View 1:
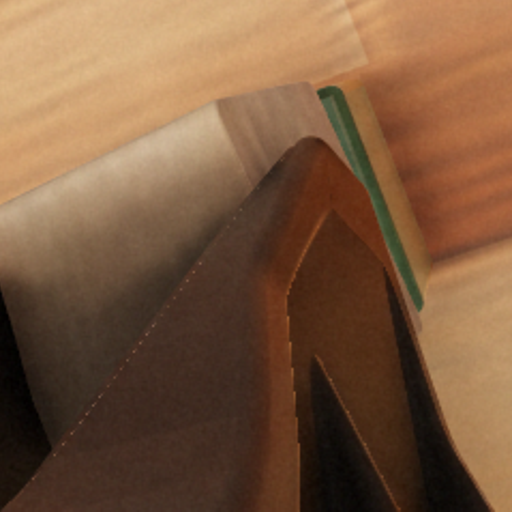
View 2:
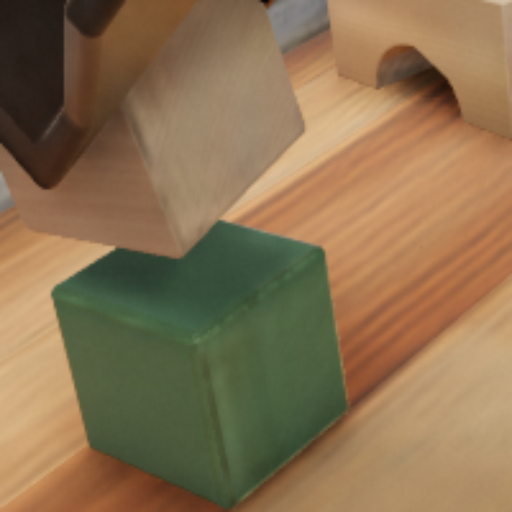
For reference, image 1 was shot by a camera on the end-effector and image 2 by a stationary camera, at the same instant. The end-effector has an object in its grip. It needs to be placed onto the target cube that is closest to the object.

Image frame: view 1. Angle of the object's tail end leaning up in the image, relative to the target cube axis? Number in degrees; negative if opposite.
-1.6
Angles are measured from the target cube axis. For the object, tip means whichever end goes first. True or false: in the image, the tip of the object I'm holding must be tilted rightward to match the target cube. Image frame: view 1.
False
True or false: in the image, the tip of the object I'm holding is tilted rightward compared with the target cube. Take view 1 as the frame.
True
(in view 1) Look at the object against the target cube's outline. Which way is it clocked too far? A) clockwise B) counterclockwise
B
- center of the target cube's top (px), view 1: [273, 234]
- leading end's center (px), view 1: [252, 250]
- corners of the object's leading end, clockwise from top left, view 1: [96, 181], [311, 78], [426, 328], [196, 414]
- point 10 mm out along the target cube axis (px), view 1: [259, 249]
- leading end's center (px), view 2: [167, 183]
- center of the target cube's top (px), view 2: [186, 265]
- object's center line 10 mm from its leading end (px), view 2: [144, 122]
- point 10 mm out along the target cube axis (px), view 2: [173, 203]
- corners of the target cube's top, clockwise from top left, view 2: [44, 288], [179, 203], [329, 243], [194, 340]
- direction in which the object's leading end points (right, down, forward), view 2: [0.30, 0.82, 0.48]
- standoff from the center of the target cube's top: 13 mm
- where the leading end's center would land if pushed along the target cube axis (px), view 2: [183, 265]
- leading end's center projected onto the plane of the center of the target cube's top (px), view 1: [271, 231]
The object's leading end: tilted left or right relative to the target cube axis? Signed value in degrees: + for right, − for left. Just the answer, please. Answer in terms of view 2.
8.3
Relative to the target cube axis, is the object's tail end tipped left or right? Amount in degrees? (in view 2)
left, 8.3°
